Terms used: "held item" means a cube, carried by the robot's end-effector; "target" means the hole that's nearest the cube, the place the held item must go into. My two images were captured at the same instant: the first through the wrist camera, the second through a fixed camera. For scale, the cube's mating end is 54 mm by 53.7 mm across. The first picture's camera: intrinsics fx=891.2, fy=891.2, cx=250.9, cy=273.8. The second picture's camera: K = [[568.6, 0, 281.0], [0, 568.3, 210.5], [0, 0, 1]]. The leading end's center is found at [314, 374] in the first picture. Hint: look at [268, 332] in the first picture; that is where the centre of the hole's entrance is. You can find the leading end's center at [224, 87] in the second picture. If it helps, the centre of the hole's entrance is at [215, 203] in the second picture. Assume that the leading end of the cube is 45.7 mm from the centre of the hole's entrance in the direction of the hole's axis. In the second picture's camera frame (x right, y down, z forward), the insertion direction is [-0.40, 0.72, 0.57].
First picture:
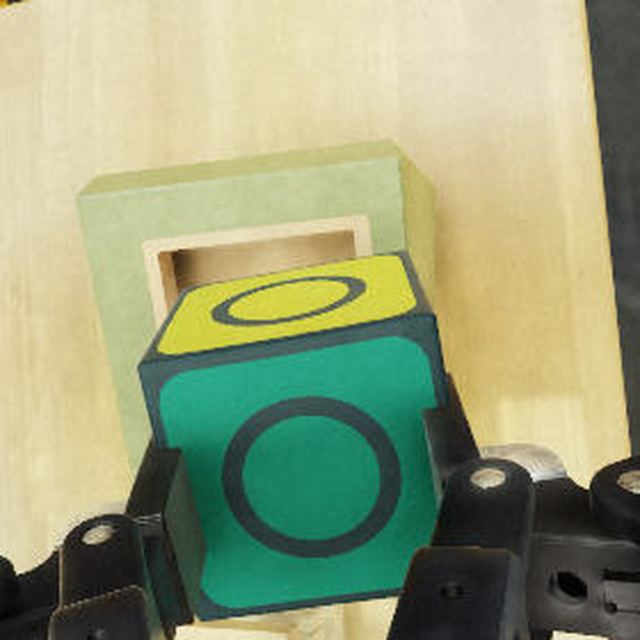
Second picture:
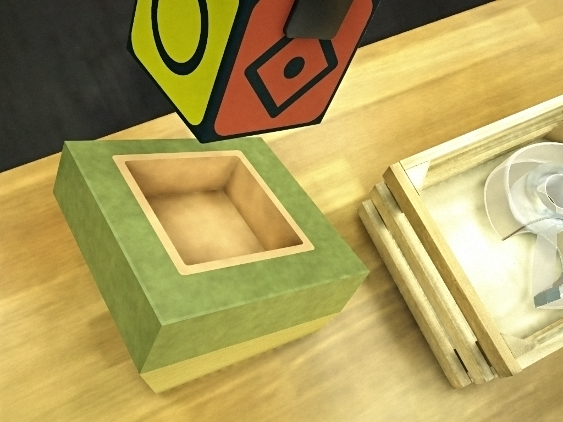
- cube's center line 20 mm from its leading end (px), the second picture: [240, 39]

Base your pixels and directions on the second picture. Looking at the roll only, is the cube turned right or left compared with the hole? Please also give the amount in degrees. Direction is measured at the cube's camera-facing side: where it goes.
4 degrees right

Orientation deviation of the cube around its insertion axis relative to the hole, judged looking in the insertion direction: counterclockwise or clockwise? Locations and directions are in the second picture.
counterclockwise
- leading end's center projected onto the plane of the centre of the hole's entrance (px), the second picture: [186, 182]
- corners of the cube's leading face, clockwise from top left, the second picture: [123, 48], [243, 43], [321, 125], [200, 146]
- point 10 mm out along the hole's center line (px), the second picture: [223, 184]
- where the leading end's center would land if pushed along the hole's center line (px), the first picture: [311, 306]
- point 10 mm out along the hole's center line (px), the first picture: [267, 346]
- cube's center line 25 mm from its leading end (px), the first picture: [312, 415]

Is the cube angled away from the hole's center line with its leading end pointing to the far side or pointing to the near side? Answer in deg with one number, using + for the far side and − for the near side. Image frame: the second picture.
5

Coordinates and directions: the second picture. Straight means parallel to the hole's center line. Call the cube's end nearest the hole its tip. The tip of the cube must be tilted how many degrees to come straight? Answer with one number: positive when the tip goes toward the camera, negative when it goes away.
+5°

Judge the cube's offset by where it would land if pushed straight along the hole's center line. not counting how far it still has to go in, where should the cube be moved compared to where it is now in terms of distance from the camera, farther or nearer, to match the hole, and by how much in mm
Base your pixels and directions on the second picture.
nearer, 5.5 mm

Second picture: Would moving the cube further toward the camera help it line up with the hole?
Yes

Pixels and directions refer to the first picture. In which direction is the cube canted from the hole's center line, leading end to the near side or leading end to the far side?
far side
